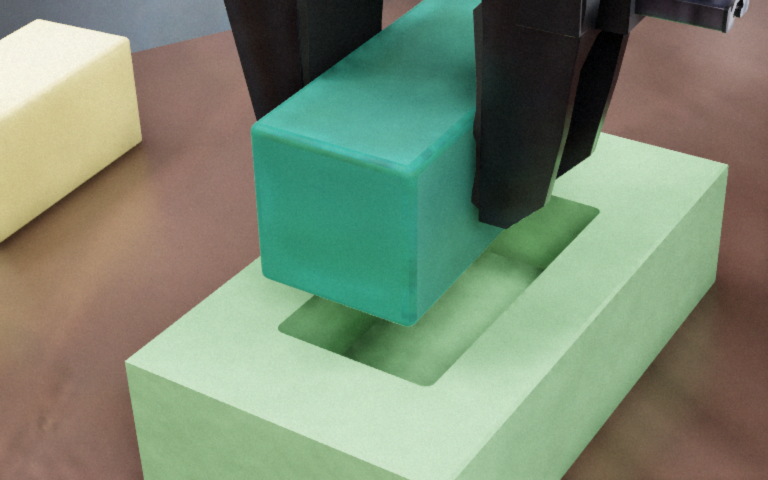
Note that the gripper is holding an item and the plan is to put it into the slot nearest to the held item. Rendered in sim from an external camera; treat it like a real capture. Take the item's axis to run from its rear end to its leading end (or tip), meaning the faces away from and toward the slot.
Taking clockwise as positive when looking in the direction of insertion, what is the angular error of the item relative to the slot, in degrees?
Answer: -2°
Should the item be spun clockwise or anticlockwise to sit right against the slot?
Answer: clockwise
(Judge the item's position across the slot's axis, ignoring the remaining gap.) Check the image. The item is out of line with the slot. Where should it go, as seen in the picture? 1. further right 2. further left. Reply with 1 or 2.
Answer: 1
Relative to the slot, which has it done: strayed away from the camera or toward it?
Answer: away
